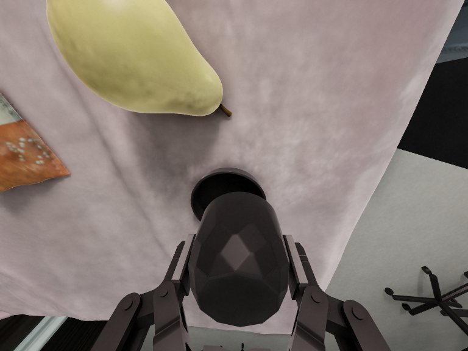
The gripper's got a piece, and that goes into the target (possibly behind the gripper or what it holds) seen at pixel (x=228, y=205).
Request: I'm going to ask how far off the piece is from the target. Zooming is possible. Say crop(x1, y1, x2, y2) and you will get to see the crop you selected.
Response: crop(130, 90, 390, 350)
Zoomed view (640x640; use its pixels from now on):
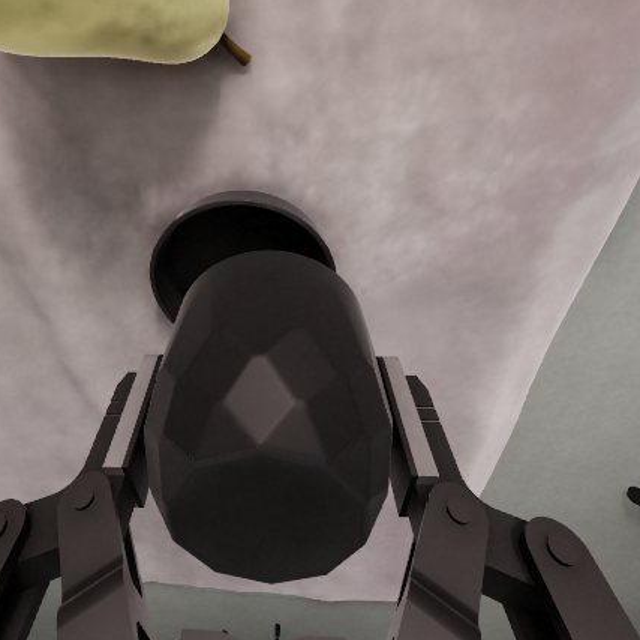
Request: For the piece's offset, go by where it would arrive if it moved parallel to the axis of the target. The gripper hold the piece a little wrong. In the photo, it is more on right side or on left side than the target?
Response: Right side
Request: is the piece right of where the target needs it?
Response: yes
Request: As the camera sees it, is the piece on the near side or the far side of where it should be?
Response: the far side
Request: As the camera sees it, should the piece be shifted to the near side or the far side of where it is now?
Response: the near side
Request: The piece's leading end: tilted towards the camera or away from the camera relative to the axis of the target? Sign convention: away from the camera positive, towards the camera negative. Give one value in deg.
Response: 6
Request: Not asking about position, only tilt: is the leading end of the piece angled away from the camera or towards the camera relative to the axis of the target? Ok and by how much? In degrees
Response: Away, 6°
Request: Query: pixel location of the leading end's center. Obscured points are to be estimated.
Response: (270, 333)
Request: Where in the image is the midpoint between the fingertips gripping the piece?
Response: (269, 368)
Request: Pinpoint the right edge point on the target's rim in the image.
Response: (330, 293)
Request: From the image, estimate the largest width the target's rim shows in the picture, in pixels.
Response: 178 px
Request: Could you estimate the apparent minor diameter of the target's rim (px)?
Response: 143 px
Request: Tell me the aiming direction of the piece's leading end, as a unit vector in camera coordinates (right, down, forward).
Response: [0.05, -0.35, 0.94]
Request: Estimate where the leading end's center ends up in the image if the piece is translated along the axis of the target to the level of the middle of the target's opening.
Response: (271, 303)
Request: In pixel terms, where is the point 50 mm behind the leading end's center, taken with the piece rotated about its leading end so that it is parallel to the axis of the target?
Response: (266, 464)
